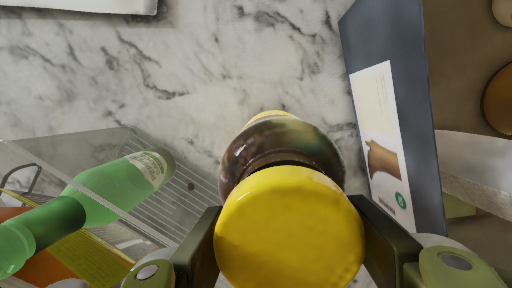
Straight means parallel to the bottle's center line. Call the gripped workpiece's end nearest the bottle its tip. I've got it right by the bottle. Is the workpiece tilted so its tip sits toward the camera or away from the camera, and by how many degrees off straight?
Tip toward the camera, 3.7°
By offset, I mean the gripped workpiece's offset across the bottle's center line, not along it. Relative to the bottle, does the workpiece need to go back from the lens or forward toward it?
Forward toward the lens, 3.1 mm.
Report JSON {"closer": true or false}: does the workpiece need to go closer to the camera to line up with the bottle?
{"closer": true}
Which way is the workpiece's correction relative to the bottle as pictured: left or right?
Right
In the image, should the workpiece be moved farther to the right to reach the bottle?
Yes
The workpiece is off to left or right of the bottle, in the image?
Left
